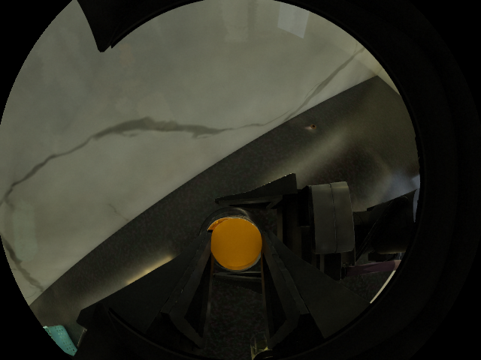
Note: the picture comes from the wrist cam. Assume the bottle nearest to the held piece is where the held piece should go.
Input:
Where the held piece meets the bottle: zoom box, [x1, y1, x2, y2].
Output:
[200, 180, 310, 290]
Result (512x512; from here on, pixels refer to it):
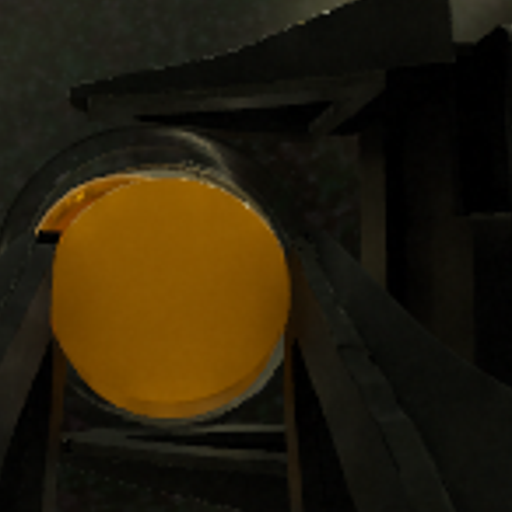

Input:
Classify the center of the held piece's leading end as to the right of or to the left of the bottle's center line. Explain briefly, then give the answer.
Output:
Leading end at (169,310), bottle at (119,272)
Gap along the axis ≈ 5.4 mm
Pushed straight on, it lands at (170,309)
Its miss has a component of 51.8 px to the right
Scale that way ≈ 7.29 px/mm
Offset = 51.8 / 7.29 = 7.1 mm
=> right

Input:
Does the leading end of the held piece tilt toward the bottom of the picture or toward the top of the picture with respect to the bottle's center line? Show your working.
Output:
Leading end at (169,310)
10 mm back along its center line: (168,291)
If it were straight, that would be at (166,311)
The difference has a component of 20.4 px toward the top of the picture
At about 8.23 px/mm, that's 20.4 / 8.23 = 2.5 mm
Its rear end leans asin(2.5 / 10) = 14° that way, so its leading end points toward the bottom of the picture
=> down

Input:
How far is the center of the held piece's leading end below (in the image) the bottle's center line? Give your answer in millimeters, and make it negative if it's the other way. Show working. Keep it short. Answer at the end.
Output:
Leading end at (169,310), bottle at (119,272)
Gap along the axis ≈ 5.4 mm
Pushed straight on, it lands at (170,309)
Its miss has a component of 36.4 px toward the bottom of the picture
Scale that way ≈ 7.09 px/mm
Offset = 36.4 / 7.09 = 5.1 mm
=> +5.1

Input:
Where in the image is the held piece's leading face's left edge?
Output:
(58,307)

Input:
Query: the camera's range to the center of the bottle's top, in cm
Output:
11.2 cm

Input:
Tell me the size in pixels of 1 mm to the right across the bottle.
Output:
7.2

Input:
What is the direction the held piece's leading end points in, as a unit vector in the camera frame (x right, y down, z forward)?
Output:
[-0.01, 0.58, 0.81]
